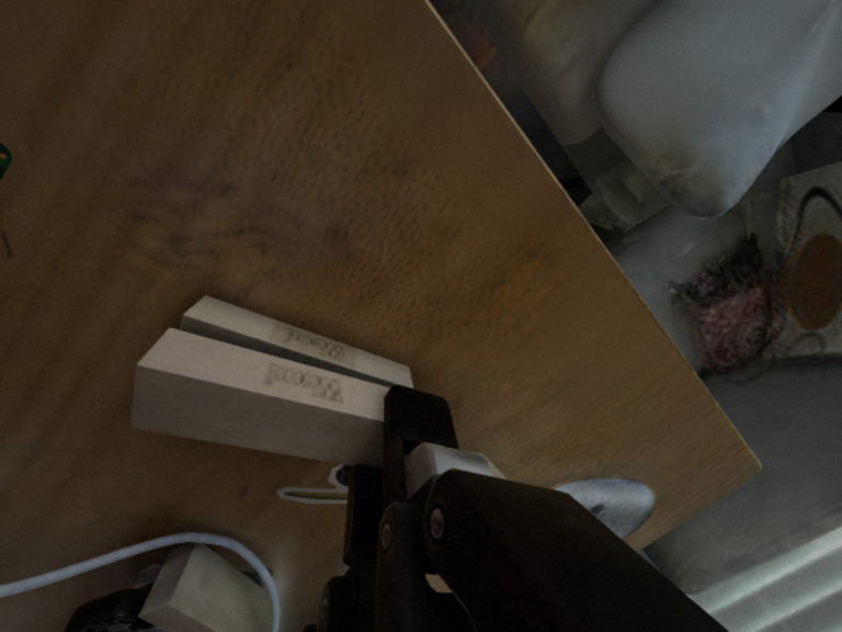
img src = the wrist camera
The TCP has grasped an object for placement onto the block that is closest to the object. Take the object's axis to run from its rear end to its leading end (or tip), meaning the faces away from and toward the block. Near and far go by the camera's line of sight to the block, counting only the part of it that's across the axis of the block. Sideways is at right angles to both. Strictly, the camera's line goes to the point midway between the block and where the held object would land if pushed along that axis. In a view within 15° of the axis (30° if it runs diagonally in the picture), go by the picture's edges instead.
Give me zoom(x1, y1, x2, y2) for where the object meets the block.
zoom(70, 182, 520, 632)
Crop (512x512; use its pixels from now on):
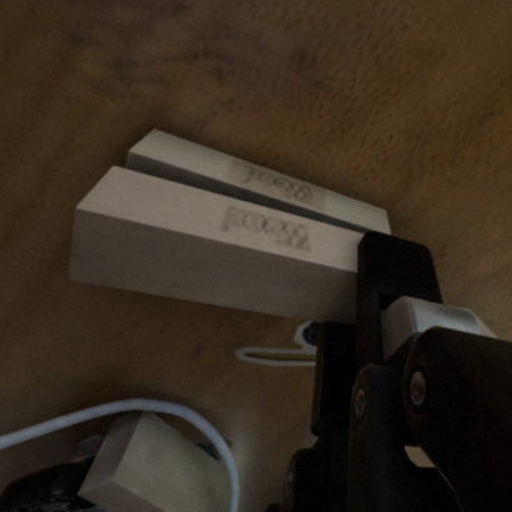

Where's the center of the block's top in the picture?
(261, 230)

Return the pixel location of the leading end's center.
(260, 238)

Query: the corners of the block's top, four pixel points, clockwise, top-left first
(126, 148), (393, 235), (359, 291), (105, 225)

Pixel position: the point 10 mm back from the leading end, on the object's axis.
(253, 266)

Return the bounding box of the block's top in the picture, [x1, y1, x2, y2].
[105, 148, 393, 291]

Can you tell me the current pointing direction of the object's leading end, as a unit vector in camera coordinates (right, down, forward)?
[-0.12, -0.56, 0.82]

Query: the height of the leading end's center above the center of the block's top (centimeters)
0.3

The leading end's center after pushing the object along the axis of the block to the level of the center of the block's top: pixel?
(262, 230)

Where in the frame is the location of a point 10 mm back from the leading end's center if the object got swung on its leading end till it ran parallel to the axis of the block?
(253, 262)

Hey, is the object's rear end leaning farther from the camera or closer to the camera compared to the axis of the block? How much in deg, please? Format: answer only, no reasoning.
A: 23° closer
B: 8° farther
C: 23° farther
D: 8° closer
B

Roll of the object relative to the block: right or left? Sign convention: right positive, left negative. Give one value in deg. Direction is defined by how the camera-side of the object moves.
-1

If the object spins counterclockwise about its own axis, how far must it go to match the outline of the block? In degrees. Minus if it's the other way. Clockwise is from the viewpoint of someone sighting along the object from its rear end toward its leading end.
-1
